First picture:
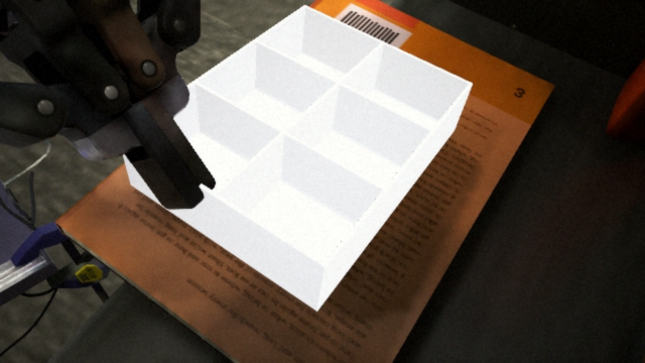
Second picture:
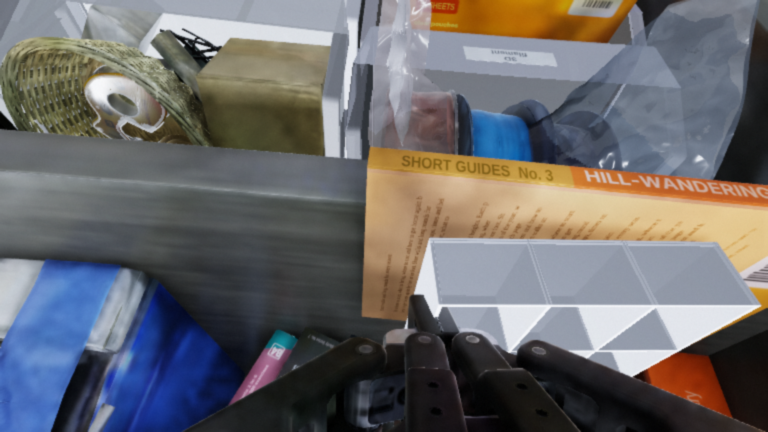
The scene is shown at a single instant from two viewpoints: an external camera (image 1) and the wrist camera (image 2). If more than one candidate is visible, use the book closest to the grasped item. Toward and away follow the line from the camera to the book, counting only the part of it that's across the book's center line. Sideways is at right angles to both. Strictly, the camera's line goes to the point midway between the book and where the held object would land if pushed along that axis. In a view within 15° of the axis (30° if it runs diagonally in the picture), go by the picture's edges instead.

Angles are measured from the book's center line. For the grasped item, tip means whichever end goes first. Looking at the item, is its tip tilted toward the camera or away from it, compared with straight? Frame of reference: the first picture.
toward

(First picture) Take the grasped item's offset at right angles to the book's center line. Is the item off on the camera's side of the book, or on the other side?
the camera's side

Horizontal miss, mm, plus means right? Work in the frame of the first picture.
-14.3 mm

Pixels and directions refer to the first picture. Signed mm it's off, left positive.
14.3 mm
